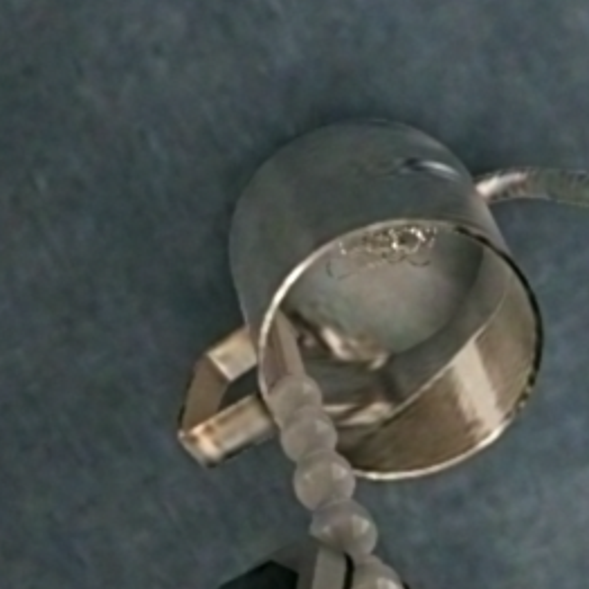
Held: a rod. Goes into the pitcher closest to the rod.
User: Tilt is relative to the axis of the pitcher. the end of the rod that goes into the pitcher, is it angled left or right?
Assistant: left

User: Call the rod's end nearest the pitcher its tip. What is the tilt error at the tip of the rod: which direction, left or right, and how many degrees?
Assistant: Left, 6°

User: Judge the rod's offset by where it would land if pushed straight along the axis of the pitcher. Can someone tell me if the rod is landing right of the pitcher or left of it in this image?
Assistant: It's landing left of it.

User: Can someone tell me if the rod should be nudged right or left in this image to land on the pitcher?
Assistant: It should be nudged right.

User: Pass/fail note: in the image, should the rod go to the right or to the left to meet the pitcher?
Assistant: To the right

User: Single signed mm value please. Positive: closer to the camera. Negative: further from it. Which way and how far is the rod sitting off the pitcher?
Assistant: -1.6

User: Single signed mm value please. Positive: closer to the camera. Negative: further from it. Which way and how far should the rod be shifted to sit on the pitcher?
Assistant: 1.6

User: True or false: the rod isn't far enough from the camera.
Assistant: False
